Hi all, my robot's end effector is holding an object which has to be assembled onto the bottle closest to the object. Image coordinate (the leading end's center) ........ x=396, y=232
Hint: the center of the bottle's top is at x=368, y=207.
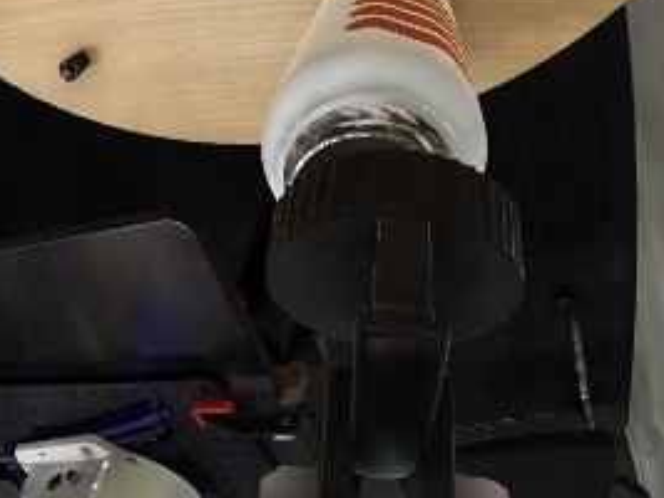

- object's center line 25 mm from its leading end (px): x=392, y=310
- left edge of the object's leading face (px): x=275, y=223
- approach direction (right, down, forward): [0.05, -0.55, 0.83]
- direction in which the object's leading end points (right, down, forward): [0.06, -0.78, 0.63]
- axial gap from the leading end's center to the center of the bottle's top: 32.3 mm
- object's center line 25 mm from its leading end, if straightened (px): x=395, y=291
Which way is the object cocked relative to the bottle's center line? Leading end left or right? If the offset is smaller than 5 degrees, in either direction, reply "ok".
ok
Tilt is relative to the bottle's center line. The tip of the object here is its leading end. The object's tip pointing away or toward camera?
toward
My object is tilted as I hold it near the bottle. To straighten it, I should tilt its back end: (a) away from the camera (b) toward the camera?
b
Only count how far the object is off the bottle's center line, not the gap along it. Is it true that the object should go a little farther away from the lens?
Yes
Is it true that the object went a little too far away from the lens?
No
